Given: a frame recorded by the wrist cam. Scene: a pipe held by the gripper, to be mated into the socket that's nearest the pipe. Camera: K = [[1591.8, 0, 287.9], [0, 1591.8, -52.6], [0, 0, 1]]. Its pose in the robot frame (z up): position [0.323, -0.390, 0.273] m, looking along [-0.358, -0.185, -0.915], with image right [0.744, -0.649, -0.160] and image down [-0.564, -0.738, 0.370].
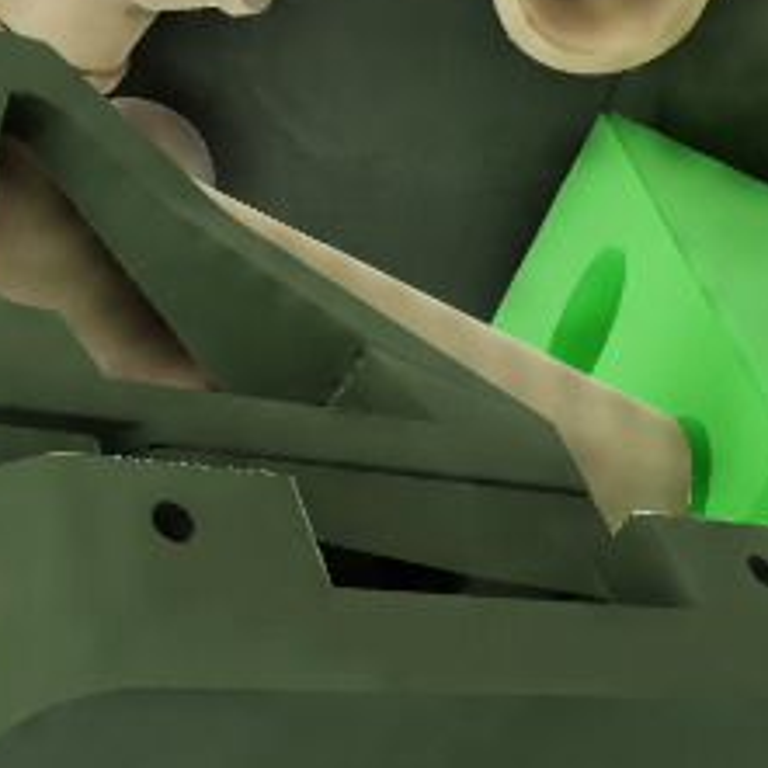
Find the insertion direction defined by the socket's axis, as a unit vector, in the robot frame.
[0.43, -0.90, 0.00]

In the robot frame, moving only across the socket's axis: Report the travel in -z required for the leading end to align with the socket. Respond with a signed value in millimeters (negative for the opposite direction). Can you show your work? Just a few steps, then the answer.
Move down in the image ≈ 0.5 mm, along [-0.72, -0.34, 0.60]
Move away from the camera ≈ -1.6 mm, along [-0.54, -0.26, -0.80]
z: 0.5 × 0.6 + -1.6 × -0.8 = 1.6 mm
Answer: -1.6

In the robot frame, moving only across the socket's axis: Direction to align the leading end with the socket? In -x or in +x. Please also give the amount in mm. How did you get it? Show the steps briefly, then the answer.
Move down in the image ≈ 0.5 mm, along [-0.72, -0.34, 0.60]
Move away from the camera ≈ -1.6 mm, along [-0.54, -0.26, -0.80]
x: 0.5 × -0.72 + -1.6 × -0.54 = 0.5 mm
Answer: +x, 0.5 mm

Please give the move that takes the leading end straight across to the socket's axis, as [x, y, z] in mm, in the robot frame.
[0.5, 0.2, 1.6]

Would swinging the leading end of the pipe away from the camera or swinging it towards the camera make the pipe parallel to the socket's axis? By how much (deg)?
Towards, 9 degrees

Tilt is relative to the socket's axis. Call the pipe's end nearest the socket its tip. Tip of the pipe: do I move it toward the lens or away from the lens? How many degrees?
Toward the lens, 9°
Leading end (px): (626, 518)
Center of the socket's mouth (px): (648, 533)
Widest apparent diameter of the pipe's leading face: 225 px
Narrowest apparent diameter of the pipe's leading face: 111 px
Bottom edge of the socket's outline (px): (602, 656)
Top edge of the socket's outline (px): (692, 415)
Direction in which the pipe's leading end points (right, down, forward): [0.87, 0.46, 0.17]
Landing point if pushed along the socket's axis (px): (645, 527)
